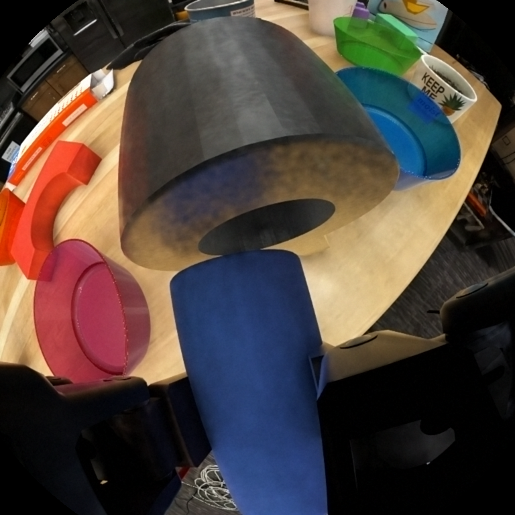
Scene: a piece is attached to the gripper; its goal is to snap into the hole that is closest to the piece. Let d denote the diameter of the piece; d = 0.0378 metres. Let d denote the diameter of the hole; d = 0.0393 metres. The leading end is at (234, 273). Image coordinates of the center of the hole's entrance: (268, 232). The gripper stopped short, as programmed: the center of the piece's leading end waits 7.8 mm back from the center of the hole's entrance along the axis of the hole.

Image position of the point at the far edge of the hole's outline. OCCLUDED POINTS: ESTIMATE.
(267, 247)
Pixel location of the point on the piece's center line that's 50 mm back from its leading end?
(274, 433)
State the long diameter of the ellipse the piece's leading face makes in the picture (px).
132 px
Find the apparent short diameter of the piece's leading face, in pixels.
34 px
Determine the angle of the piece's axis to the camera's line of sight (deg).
76°
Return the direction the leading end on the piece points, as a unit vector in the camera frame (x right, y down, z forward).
[-0.23, -0.93, 0.28]
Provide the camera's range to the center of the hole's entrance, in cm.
6.0 cm
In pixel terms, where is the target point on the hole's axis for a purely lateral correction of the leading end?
(276, 259)
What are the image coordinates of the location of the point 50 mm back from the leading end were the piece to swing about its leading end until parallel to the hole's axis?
(280, 422)
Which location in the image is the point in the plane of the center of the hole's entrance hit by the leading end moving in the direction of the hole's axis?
(228, 247)
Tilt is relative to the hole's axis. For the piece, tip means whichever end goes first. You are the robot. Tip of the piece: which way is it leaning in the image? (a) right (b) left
a
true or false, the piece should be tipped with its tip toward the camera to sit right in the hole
true
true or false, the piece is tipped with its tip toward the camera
false
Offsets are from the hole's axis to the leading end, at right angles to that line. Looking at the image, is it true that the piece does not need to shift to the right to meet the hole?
No
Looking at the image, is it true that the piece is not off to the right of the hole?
Yes
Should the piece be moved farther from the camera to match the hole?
No
